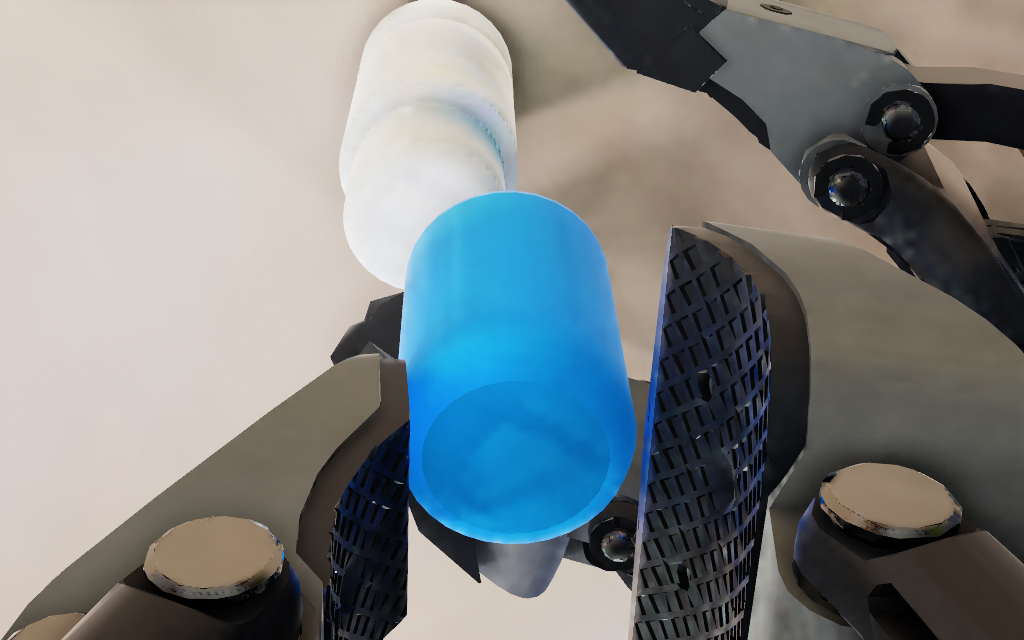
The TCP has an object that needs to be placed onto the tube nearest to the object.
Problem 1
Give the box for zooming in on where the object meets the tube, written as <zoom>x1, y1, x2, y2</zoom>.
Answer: <zoom>230, 0, 760, 530</zoom>
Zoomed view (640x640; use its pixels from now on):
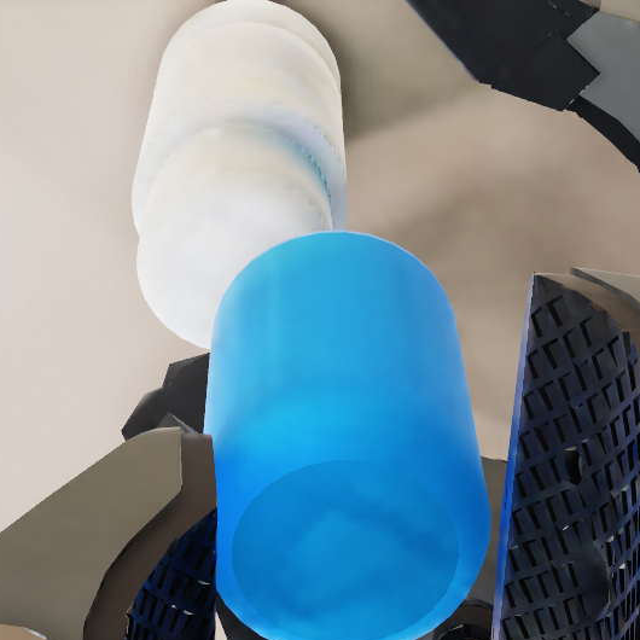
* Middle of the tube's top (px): (235, 271)
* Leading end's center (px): (334, 341)
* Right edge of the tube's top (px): (335, 273)
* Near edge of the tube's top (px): (235, 178)
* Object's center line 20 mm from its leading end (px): (339, 448)
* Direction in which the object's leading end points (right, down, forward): [-0.03, -0.50, 0.87]
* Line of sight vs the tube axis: 27 degrees
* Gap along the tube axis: 16.6 mm
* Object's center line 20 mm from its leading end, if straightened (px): (339, 451)
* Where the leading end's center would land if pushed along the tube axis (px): (331, 268)
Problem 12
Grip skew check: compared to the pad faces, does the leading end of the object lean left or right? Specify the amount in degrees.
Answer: 1 degree left
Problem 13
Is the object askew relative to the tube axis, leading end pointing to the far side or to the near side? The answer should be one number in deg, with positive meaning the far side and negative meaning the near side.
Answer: +1
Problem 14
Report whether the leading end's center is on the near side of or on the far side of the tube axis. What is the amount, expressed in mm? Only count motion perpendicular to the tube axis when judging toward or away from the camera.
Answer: 0.6 mm to the near side
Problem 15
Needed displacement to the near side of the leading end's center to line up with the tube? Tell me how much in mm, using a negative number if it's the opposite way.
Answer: -0.6
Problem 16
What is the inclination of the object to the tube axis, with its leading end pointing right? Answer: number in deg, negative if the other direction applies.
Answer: 0
